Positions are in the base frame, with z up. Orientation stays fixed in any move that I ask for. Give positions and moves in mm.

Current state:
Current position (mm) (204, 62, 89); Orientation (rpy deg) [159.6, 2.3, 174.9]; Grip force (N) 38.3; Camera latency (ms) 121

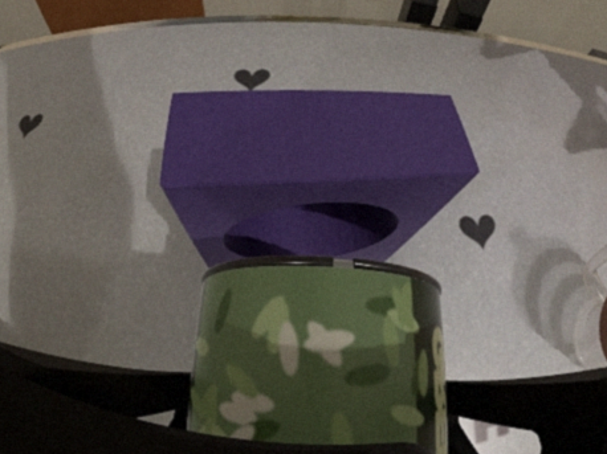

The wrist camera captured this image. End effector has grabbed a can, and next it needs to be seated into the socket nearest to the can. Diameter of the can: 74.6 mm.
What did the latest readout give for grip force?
38.3 N
